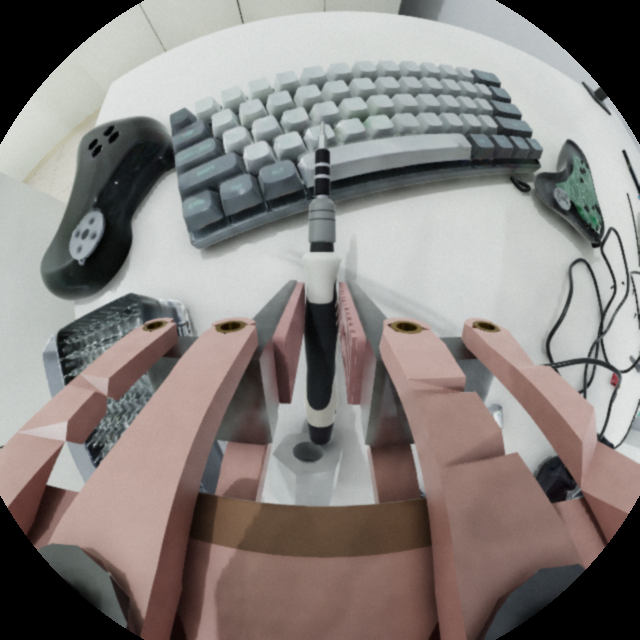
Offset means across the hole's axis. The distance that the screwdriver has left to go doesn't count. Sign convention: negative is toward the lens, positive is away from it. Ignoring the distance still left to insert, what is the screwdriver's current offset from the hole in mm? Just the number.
8.2
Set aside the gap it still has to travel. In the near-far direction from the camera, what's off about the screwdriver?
It's too far from the camera.
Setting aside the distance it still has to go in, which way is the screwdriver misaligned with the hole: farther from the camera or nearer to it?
Farther
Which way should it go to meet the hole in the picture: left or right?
Left
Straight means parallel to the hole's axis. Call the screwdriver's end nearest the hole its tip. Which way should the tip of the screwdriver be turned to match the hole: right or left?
Left
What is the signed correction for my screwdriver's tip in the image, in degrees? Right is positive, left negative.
-4.2°
